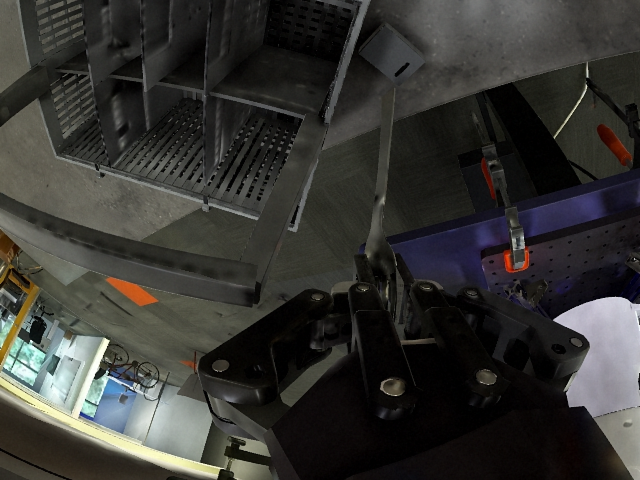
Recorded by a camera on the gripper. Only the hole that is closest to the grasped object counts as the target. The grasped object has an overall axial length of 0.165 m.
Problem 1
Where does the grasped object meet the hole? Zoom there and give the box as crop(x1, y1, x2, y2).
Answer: crop(330, 40, 460, 170)
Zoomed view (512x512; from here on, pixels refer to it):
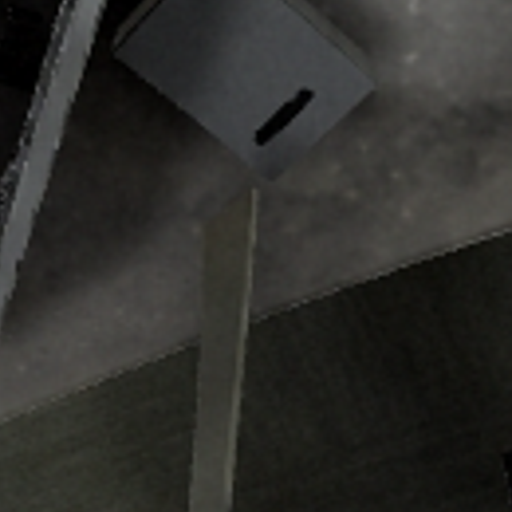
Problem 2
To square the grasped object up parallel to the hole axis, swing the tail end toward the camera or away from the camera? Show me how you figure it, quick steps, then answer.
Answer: If it were straight, the grasped object would be seen about 23° from end-on
It's seen about 41° from end-on
Its tail end leans 41 - 23 = 18° away from the camera, so its leading end points toward the camera
Answer: toward
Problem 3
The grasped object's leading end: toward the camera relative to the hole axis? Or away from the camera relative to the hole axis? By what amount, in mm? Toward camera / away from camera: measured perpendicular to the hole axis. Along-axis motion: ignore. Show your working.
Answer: Leading end at [230, 208], hole at [283, 117]
Gap along the axis ≈ 10.9 mm
Pushed straight in, it lands at [230, 187]
Its miss has a component of 70.6 px away from the camera
Scale that way ≈ 4.83 px/mm
Offset = 70.6 / 4.83 = 14.6 mm
Answer: away, 14.6 mm
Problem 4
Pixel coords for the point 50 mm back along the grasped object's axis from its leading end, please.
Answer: [227, 411]
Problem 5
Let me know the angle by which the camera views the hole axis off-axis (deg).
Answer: 19 degrees
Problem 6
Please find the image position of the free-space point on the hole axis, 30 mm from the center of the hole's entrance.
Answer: [288, 173]
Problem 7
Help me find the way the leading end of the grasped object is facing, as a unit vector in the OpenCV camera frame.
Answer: [0.14, -0.92, 0.37]
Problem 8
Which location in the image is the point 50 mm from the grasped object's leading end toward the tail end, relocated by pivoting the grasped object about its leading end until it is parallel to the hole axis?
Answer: [225, 334]
